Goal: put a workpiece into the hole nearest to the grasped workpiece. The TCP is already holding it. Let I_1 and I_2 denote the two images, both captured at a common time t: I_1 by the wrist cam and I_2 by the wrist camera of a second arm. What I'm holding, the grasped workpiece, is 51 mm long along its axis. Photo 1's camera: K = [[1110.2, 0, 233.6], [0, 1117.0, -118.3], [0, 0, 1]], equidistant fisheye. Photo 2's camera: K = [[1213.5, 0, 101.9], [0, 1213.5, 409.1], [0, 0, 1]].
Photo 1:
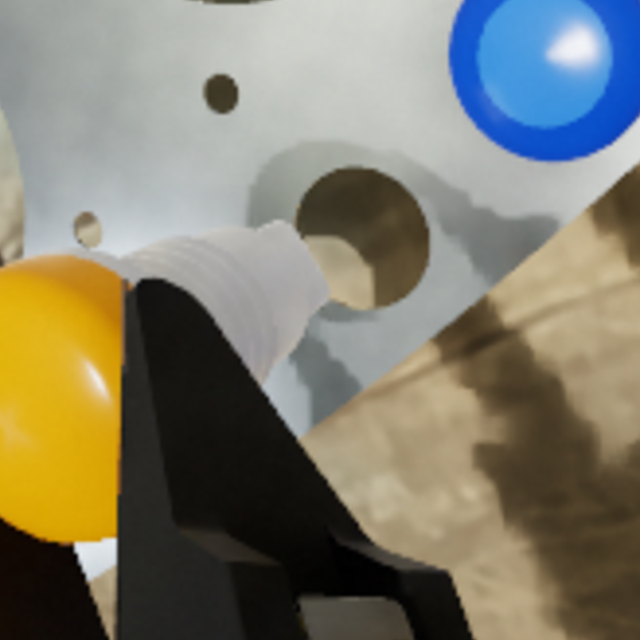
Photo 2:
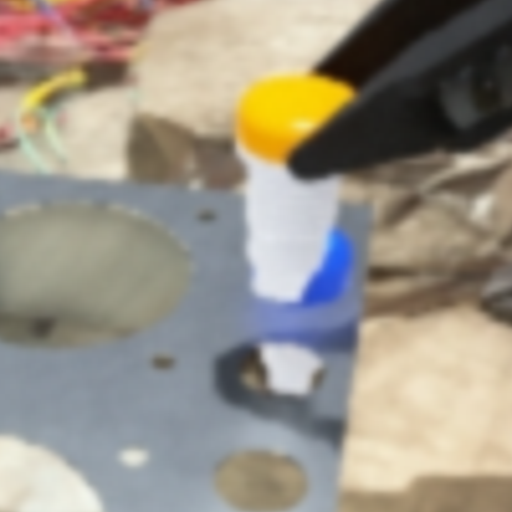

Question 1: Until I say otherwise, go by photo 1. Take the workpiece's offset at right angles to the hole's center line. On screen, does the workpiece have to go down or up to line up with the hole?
Down

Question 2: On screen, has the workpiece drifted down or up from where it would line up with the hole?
Up

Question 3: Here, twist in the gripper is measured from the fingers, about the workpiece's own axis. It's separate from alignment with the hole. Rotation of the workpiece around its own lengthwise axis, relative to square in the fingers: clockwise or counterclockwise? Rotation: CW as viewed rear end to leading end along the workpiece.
clockwise
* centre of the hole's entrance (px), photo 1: (360, 239)
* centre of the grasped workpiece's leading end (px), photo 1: (274, 277)
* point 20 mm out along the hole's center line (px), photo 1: (299, 276)
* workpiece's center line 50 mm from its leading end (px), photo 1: (15, 424)
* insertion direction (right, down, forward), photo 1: [0.49, 0.04, 0.87]
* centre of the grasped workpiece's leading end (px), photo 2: (283, 286)
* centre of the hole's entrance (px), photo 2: (282, 369)
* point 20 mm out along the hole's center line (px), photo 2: (287, 305)
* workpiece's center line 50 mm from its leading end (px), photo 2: (302, 95)
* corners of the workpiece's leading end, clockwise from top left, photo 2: (268, 265), (314, 275), (298, 307), (251, 297)
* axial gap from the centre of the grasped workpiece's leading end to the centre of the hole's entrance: 25.3 mm
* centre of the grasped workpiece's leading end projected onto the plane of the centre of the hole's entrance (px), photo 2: (276, 367)
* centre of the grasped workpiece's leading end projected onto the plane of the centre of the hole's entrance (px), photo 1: (354, 230)

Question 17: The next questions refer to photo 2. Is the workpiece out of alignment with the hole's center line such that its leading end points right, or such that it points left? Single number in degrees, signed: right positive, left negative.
-0.9
